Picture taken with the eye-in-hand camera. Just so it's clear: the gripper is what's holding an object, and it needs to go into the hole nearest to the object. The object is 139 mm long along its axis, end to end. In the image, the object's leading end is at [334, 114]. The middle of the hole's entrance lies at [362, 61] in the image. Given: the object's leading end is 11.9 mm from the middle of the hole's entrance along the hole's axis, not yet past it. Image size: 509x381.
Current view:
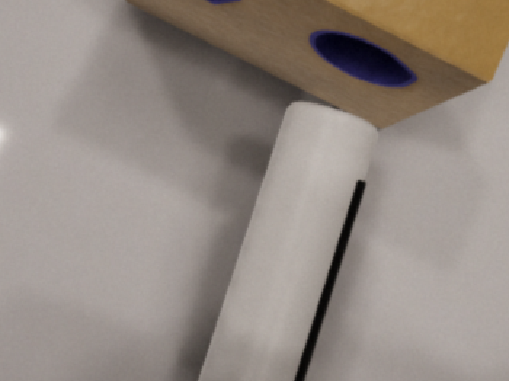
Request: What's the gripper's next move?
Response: Swing the object's back end 7° left and 6° to the near side, pivoting on its leading end. Shift the object 2.0 mm to the far side. Then guide it straight in.

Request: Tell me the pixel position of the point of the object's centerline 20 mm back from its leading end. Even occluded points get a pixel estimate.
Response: [300, 220]

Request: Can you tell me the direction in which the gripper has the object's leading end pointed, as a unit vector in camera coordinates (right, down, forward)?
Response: [0.31, -0.95, 0.05]

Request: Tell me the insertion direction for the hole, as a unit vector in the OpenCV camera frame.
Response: [0.43, -0.89, 0.15]

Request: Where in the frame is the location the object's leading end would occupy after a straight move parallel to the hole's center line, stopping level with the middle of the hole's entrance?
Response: [361, 56]
